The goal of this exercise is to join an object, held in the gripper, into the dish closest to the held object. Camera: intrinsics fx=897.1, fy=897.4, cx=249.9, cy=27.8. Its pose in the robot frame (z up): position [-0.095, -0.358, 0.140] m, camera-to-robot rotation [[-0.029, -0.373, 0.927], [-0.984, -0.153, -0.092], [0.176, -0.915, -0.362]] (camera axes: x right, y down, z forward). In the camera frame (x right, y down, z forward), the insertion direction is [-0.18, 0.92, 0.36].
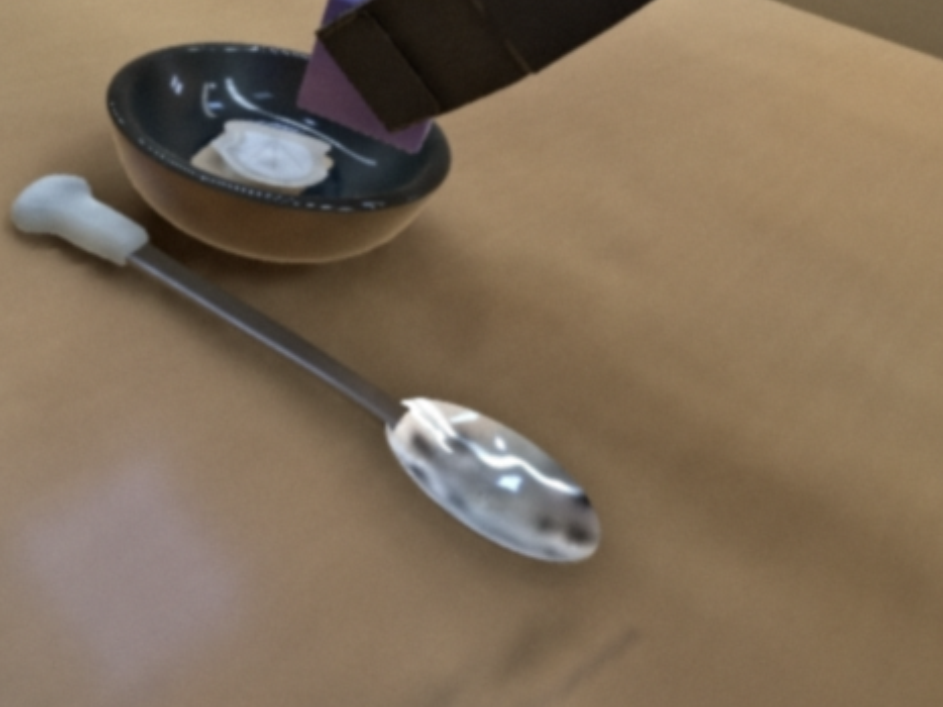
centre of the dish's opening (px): (280, 110)
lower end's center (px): (369, 107)
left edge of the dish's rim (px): (132, 75)
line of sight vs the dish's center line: 64 degrees
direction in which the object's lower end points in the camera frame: [-0.24, 0.89, 0.39]
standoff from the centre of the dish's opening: 20.1 mm
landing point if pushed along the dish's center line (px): (350, 180)
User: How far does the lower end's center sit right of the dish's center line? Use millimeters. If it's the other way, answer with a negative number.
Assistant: 21.7
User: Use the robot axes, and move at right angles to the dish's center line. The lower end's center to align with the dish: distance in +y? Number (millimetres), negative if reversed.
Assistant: 15.5
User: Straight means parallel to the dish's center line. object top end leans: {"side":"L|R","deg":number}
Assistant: {"side":"R","deg":4}
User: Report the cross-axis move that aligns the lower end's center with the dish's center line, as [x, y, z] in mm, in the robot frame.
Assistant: [32.2, 15.5, 0.0]
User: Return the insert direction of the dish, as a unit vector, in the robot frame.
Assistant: [0.00, 0.00, -1.00]
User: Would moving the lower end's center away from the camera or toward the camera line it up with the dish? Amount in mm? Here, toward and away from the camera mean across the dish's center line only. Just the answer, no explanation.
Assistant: away, 28.4 mm
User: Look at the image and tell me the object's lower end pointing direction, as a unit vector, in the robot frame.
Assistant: [0.04, 0.07, -1.00]
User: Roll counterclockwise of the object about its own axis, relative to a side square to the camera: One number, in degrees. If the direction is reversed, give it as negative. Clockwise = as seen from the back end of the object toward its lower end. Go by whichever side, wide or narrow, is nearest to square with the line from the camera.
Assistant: -6
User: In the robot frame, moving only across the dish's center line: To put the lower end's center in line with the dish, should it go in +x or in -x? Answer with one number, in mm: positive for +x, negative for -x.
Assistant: 32.2
